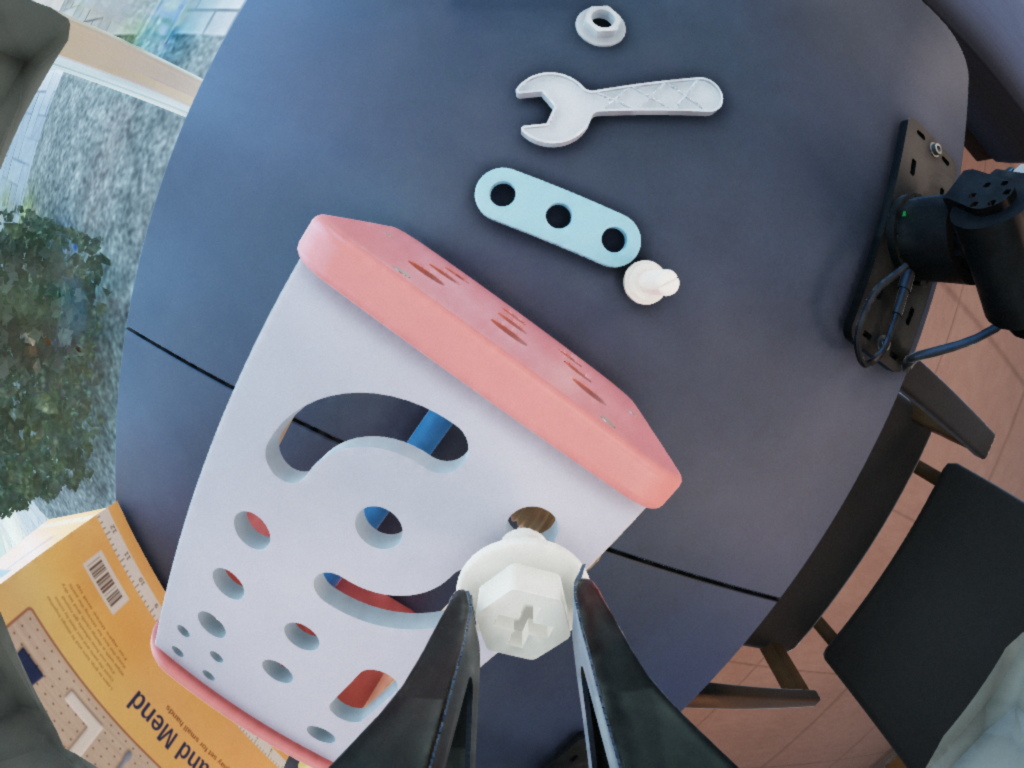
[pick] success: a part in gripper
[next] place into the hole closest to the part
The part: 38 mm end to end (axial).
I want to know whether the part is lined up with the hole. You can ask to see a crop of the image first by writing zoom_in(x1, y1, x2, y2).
zoom_in(420, 460, 620, 660)
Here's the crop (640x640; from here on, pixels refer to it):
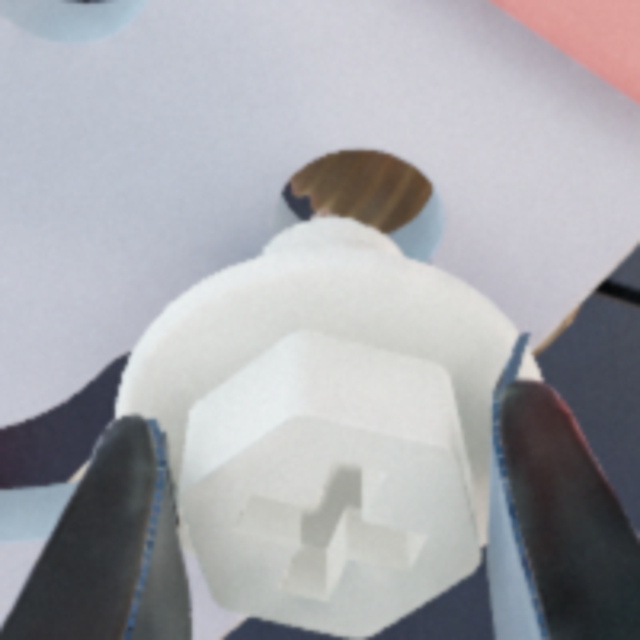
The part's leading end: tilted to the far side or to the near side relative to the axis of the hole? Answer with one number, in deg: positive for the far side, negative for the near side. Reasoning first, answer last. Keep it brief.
If it were straight, the part would be seen about 33° from end-on
It's seen about 30° from end-on
Its back end leans 33 - 30 = 3° to the near side, so its leading end points to the far side
Answer: +3
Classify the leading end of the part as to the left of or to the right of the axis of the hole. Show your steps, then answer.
Leading end at [327, 271], hole at [358, 222]
Gap along the axis ≈ 1.6 mm
Pushed straight in, it lands at [328, 262]
Its miss has a component of 29.8 px left
Scale that way ≈ 10.82 px/mm
Offset = 29.8 / 10.82 = 2.8 mm
Answer: left
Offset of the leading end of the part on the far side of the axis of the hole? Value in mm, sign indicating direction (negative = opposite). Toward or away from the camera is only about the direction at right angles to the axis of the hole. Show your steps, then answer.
Leading end at [327, 271], hole at [358, 222]
Gap along the axis ≈ 1.6 mm
Pushed straight in, it lands at [328, 262]
Its miss has a component of 40.8 px to the far side
Scale that way ≈ 8.99 px/mm
Offset = 40.8 / 8.99 = 4.5 mm
Answer: +4.5
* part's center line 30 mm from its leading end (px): [326, 468]
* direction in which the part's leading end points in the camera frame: [0.02, -0.17, 0.99]
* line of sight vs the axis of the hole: 31 degrees
